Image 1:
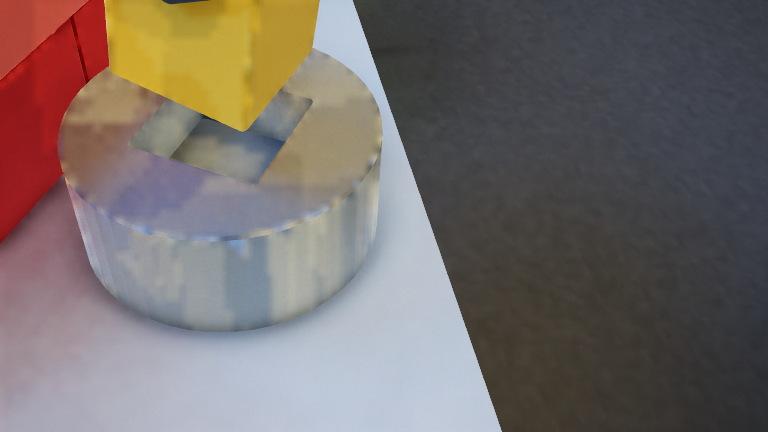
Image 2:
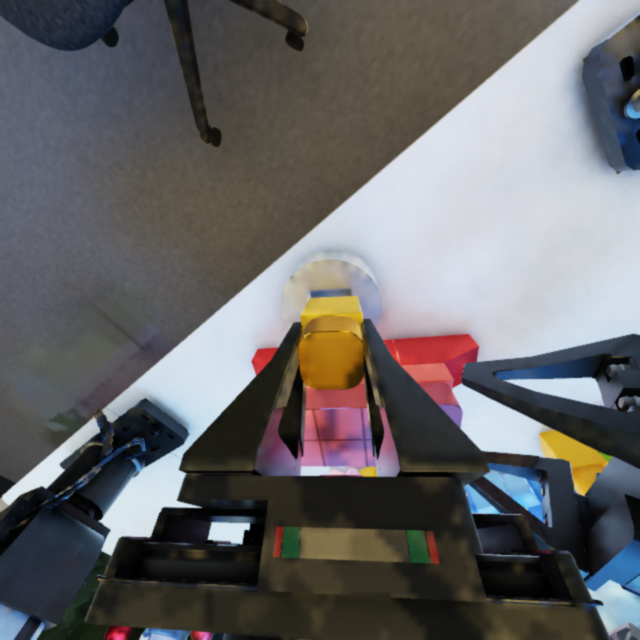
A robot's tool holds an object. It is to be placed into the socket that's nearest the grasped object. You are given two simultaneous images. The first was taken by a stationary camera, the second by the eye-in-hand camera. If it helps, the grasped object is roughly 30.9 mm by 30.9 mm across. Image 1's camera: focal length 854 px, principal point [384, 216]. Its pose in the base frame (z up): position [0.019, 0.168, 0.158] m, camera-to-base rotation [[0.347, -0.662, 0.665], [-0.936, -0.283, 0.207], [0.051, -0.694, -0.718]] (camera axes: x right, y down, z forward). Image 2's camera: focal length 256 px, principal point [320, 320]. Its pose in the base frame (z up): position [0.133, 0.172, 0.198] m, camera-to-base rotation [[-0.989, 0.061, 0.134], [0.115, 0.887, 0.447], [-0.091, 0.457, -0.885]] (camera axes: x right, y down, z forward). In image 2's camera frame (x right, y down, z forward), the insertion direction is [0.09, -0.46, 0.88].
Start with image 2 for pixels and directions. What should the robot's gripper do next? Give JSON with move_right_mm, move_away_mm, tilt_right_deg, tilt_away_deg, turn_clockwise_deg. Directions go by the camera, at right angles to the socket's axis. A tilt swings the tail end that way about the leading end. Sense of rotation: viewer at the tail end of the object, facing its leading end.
{"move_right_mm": -3.4, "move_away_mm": 2.7, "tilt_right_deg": 0, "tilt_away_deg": 9, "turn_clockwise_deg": -2}
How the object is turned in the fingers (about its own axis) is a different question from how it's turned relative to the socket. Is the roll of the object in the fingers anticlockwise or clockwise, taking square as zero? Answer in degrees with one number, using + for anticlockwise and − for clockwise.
-1
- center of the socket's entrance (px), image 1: [223, 121]
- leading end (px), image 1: [215, 59]
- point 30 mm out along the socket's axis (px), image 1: [211, 8]
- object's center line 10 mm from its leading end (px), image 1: [217, 21]
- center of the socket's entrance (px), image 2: [330, 310]
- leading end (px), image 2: [334, 320]
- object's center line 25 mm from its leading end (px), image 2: [333, 334]
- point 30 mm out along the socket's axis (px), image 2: [327, 330]
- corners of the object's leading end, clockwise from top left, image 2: [308, 297], [358, 295], [358, 341], [312, 342]
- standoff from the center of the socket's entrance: 20.4 mm
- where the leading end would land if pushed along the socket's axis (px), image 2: [335, 307]
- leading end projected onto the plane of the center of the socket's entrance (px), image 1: [223, 134]
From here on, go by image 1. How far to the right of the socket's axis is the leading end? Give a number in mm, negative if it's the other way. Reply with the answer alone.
-0.3
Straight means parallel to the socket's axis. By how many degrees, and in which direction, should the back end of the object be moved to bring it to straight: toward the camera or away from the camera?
6°, away from the camera
